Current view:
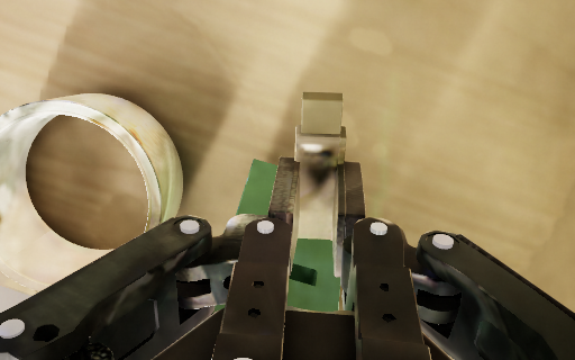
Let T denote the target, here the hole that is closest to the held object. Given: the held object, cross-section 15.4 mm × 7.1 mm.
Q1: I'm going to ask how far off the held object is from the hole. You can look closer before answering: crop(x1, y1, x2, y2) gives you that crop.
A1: crop(210, 60, 450, 300)
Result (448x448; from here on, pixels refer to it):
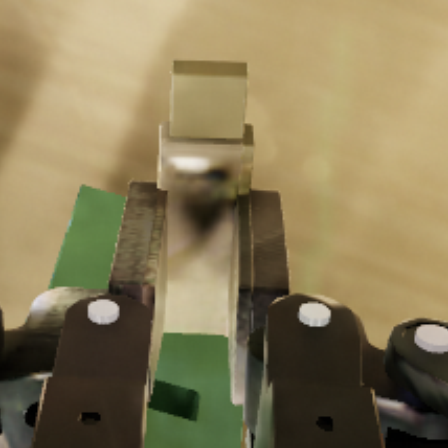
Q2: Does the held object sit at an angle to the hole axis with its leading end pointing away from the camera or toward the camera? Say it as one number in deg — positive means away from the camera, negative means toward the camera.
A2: 4
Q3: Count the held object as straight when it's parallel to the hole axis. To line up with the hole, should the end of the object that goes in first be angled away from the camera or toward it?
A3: toward
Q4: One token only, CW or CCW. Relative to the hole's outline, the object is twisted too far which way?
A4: CCW
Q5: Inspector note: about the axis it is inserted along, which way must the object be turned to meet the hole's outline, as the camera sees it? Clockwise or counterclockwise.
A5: clockwise
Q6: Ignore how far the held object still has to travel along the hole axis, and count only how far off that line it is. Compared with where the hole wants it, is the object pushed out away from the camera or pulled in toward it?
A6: Pulled in
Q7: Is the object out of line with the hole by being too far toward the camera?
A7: Yes
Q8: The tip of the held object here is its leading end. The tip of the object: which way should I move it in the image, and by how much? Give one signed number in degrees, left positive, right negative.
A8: 12°
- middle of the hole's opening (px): x=159, y=395
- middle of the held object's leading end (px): x=194, y=323
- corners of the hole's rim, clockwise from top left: x=123, y=370, x=200, y=392, x=196, y=422, x=116, y=399
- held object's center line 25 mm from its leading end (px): x=200, y=221
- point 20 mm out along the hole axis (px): x=185, y=327
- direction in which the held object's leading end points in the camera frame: [-0.02, 0.77, 0.64]
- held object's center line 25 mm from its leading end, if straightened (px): x=233, y=223
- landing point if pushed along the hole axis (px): x=163, y=402
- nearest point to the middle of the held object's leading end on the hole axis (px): x=190, y=316
